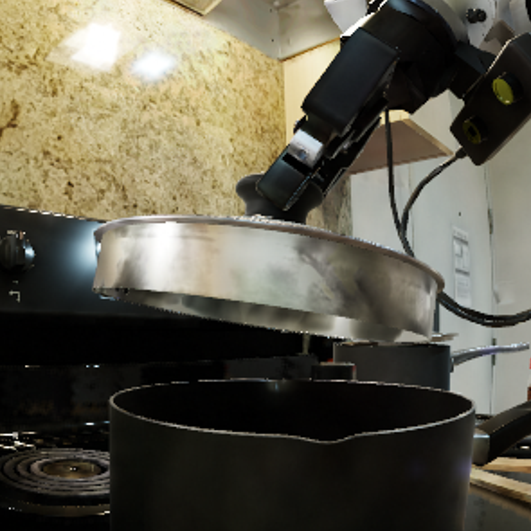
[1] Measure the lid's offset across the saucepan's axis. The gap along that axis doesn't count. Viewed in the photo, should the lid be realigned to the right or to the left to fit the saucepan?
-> Right
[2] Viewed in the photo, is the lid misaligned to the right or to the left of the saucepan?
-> Left
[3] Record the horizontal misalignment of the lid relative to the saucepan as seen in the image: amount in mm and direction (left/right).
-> 20.0 mm left
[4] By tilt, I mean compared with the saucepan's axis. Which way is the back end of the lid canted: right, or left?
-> It's canted right.
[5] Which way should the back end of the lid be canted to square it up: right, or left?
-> It should be canted left.
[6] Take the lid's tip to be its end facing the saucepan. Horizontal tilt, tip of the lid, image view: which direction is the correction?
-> Right
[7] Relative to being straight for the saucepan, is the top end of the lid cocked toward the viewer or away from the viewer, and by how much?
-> Away from the viewer, 3°
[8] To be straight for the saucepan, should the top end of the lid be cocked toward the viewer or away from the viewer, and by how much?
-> Toward the viewer, 3°
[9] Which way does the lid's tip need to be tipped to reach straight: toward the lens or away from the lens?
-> Away from the lens, by 3°.
